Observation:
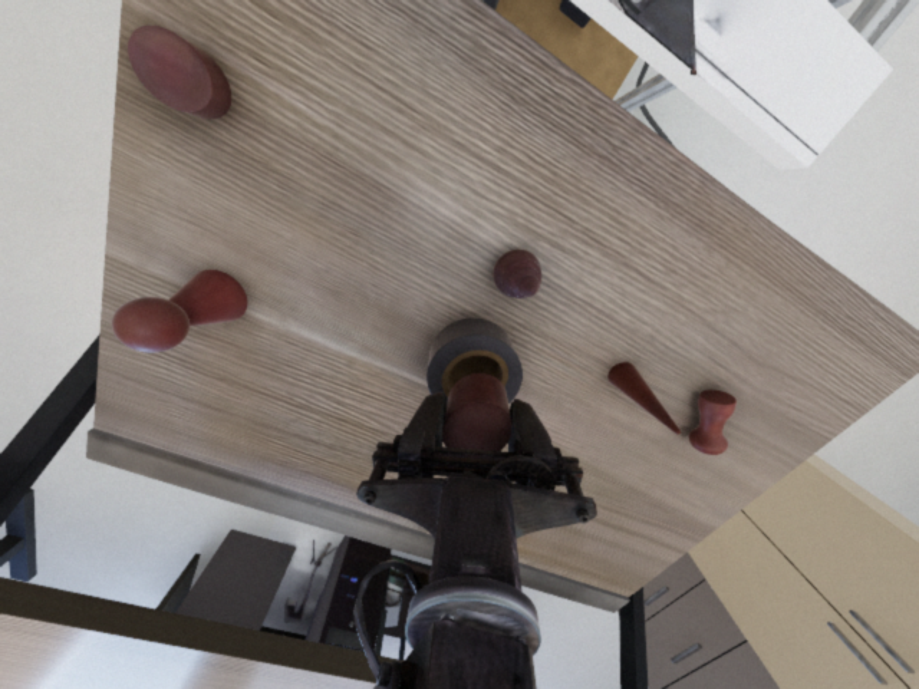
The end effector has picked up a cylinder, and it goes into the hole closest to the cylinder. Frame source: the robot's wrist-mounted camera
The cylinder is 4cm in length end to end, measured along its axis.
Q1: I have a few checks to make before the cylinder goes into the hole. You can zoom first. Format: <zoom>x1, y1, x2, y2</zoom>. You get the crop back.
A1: <zoom>400, 320, 560, 480</zoom>
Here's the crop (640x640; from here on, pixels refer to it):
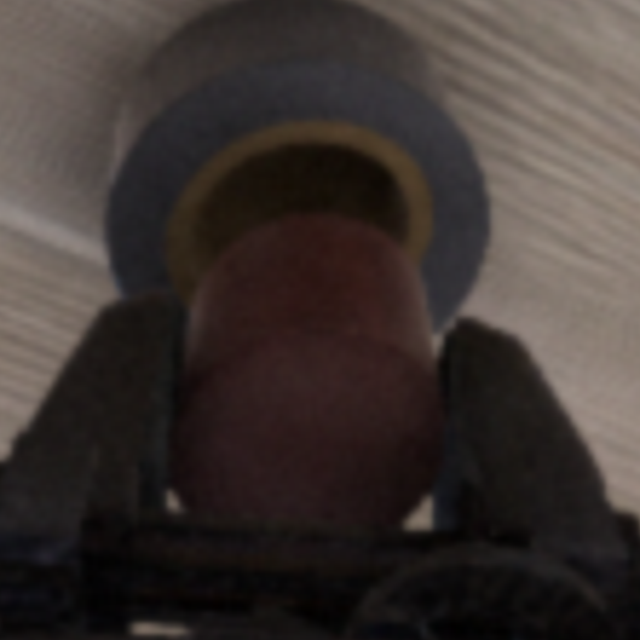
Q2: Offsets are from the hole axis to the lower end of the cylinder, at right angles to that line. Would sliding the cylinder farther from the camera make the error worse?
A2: Yes
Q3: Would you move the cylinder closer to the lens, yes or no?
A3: Yes
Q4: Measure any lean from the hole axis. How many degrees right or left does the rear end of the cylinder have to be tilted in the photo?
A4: 4° right.
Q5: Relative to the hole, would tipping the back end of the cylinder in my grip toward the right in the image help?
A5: Yes
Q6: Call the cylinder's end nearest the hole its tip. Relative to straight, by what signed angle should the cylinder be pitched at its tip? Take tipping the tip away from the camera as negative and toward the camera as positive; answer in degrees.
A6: +8°
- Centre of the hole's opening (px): (298, 237)
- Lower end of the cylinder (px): (306, 316)
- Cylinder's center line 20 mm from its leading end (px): (306, 377)
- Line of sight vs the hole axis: 32°
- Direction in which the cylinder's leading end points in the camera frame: [0.05, -0.31, 0.95]
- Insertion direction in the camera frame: [-0.03, -0.42, 0.91]
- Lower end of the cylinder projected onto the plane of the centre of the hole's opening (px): (298, 258)
